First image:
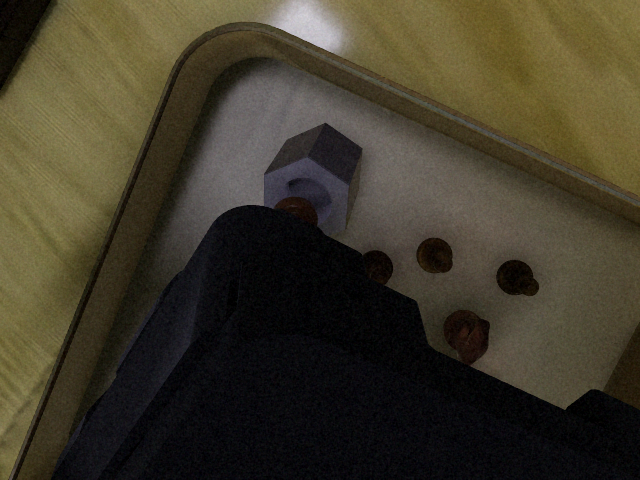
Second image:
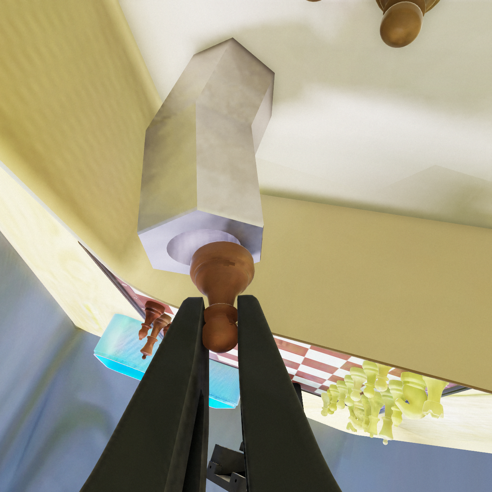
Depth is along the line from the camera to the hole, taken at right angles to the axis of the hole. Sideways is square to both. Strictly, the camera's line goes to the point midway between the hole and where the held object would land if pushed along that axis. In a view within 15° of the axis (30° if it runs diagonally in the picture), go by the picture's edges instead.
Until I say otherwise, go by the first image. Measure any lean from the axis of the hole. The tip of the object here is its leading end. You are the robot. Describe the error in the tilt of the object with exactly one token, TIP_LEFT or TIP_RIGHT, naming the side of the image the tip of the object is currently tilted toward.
TIP_LEFT
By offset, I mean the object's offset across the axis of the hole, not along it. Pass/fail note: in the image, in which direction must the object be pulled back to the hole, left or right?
Right
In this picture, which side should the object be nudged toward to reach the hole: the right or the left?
It should be nudged toward the right.
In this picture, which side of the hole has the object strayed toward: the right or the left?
It has strayed toward the left.
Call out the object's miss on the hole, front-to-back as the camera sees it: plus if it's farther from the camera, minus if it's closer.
+3.5 mm
